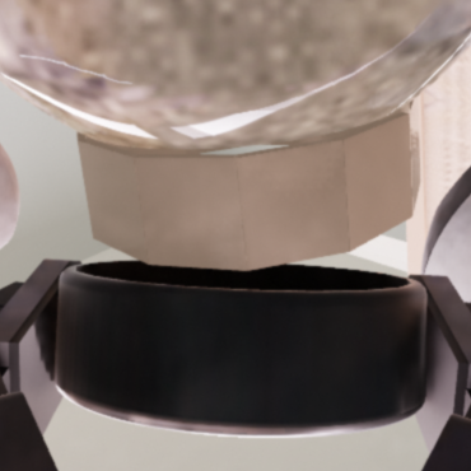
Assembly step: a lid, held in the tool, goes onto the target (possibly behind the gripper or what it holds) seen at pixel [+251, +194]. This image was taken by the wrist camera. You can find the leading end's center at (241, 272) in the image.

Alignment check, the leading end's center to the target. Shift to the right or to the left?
right

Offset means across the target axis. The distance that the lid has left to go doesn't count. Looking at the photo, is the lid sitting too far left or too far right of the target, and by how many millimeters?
Too far left, 3.2 mm

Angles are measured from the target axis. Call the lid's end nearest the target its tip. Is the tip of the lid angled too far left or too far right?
Too far right

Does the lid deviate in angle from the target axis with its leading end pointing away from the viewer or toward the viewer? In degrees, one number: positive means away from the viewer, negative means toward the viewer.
+22

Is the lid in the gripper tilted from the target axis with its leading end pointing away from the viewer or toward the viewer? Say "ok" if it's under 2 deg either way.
away

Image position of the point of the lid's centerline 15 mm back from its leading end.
(238, 356)

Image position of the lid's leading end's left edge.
(65, 265)

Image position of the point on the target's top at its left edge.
(88, 209)

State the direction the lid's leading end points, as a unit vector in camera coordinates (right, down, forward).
[0.04, -0.99, 0.10]

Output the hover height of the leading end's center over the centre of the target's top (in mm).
15.0

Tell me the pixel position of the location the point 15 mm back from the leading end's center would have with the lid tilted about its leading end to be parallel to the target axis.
(248, 344)

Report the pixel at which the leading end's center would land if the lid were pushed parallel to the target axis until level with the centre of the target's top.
(233, 196)
